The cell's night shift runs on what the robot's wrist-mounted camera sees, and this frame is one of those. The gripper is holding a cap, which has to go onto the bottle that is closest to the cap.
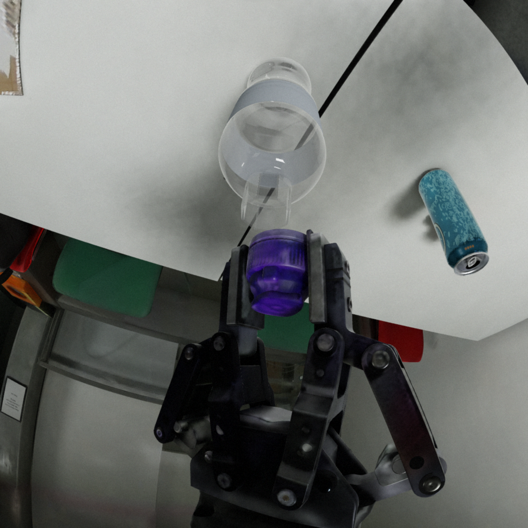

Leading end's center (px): [284, 249]
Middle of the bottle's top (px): [264, 215]
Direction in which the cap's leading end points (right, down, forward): [0.11, -0.88, 0.46]
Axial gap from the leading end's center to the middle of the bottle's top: 21.6 mm
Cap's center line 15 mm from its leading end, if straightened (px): [282, 277]
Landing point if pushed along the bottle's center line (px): [285, 215]
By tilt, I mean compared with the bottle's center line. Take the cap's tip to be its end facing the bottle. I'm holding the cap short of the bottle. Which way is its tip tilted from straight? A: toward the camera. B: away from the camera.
A
